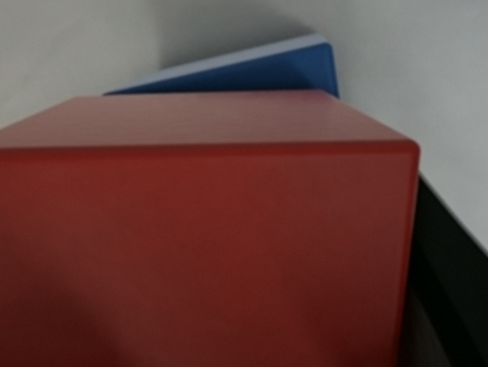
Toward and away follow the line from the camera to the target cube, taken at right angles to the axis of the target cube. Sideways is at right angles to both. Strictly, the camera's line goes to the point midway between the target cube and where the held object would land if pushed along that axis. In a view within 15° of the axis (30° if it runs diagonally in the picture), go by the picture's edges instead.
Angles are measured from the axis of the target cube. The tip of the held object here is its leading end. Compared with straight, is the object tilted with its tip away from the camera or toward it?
It's tilted with its tip away from the camera.
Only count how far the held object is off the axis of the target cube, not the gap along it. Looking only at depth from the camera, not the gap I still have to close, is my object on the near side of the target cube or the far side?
It's on the far side.
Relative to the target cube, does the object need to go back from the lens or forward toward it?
Forward toward the lens, 5 mm.
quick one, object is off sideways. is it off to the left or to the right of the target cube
to the left
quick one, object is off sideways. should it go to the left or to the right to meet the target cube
to the right
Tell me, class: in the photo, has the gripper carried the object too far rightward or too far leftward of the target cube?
It has carried it too far leftward.
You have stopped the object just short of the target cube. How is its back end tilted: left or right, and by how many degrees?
Right, 7°
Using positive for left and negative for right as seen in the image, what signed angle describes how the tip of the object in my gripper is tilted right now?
7°
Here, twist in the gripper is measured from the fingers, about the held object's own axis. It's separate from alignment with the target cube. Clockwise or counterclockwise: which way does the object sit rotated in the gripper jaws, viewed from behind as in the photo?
Clockwise
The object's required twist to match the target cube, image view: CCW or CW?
CCW
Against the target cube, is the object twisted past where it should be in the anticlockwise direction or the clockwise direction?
clockwise
